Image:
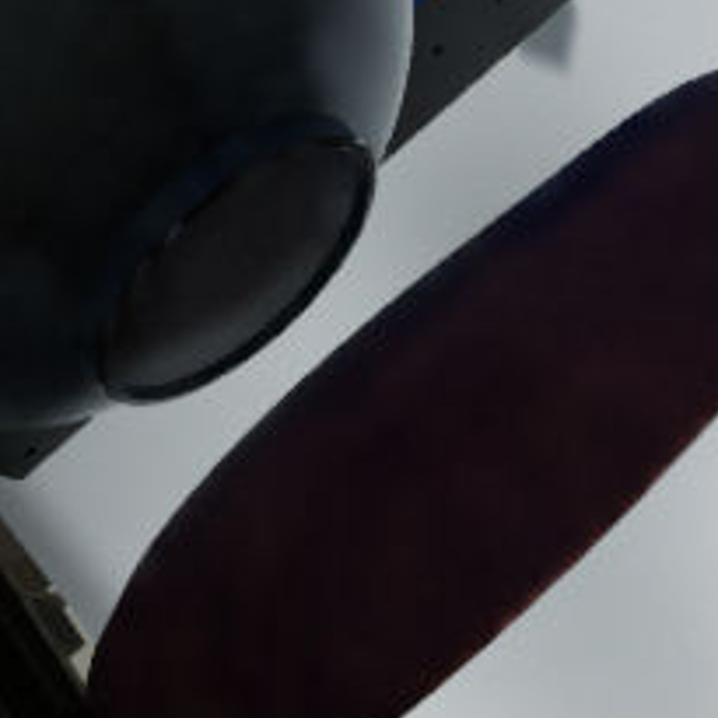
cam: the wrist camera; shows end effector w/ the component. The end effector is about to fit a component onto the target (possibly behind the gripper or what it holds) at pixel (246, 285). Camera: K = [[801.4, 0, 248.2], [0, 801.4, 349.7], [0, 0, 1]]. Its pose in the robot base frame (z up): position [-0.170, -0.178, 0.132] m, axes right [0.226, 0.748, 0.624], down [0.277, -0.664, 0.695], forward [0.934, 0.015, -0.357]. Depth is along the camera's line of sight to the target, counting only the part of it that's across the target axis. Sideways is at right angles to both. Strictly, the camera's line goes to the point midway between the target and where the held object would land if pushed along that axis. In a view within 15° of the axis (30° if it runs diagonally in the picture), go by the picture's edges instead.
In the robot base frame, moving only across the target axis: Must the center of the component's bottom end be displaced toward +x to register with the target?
No
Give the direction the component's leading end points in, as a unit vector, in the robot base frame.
[-0.15, -0.01, -0.99]
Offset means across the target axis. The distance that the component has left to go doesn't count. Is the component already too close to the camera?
No
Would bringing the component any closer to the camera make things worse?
No
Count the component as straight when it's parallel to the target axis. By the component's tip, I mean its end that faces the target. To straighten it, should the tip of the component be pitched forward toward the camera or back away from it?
The tip should be pitched back away from the camera.
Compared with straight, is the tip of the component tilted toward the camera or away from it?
The tip is tilted 8.9° toward the camera.
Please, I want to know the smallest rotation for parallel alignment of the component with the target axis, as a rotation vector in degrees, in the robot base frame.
[1, -9, 0]
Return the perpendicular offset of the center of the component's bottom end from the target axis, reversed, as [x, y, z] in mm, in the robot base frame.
[-4.1, -3.7, 0.0]
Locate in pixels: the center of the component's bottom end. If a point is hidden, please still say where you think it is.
(363, 378)
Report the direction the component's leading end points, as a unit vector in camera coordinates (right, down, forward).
[-0.66, -0.72, 0.21]
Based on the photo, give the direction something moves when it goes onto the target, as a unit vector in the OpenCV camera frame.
[-0.62, -0.69, 0.36]
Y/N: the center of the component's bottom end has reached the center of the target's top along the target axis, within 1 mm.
No
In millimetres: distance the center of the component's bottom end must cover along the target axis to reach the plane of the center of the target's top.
23 mm
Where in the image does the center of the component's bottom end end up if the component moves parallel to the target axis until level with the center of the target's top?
(268, 278)
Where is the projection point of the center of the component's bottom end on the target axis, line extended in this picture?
(343, 388)
